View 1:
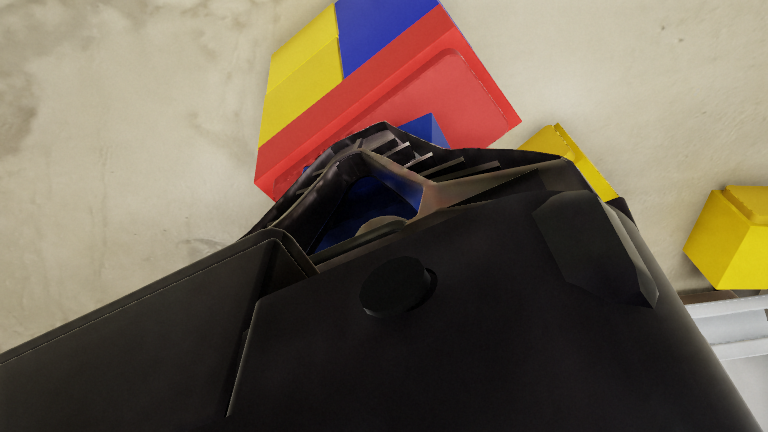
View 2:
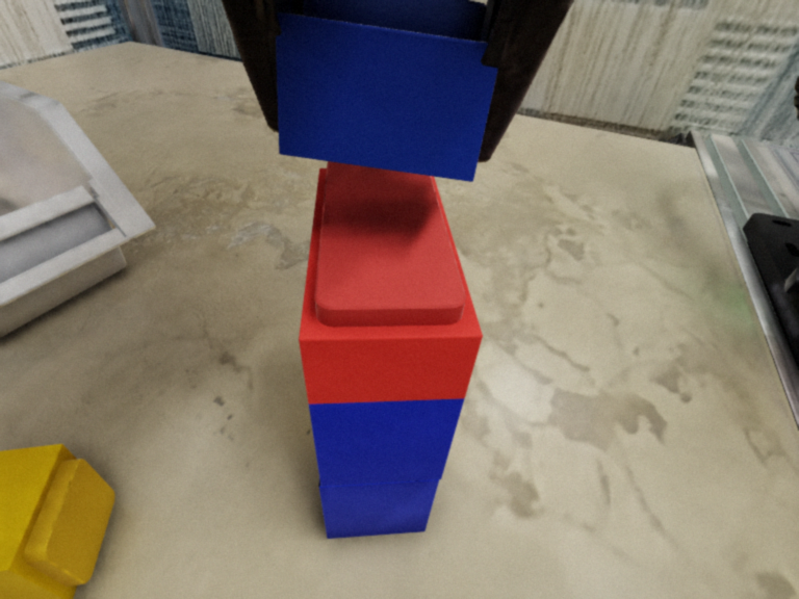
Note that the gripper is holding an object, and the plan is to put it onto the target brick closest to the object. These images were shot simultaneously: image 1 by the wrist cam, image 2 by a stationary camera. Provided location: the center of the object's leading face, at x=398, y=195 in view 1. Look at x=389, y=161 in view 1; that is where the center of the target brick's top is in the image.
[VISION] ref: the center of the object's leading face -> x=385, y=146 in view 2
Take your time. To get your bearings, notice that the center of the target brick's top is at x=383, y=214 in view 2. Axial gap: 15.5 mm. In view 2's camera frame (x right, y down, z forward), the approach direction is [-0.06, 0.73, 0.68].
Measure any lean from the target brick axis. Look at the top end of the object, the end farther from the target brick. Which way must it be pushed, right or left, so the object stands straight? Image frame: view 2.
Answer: Left
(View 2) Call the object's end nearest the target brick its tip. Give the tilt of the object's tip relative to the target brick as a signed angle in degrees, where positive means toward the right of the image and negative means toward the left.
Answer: -4°
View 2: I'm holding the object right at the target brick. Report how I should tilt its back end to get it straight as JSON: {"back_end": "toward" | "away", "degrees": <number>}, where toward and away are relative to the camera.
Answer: {"back_end": "toward", "degrees": 10}
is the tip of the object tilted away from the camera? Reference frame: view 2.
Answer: no
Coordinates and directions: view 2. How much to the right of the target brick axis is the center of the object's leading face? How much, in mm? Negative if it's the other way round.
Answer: 0
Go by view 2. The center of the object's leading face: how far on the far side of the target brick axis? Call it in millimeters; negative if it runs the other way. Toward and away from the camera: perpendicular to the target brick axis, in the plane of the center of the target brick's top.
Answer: 0
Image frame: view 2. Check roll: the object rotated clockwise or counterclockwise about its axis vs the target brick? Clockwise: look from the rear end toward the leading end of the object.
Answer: clockwise
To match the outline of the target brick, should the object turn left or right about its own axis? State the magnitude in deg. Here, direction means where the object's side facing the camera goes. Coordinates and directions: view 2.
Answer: right, 9°
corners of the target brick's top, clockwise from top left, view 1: x=266, y=193, x=456, y=48, x=514, y=129, x=334, y=254
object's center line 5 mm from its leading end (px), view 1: x=397, y=208
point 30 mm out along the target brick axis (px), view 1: x=405, y=232
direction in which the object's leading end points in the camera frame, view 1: [0.07, -0.61, 0.79]
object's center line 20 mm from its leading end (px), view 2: x=397, y=24
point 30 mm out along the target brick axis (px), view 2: x=389, y=63
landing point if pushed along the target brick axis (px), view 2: x=382, y=215
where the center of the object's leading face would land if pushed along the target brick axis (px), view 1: x=390, y=161
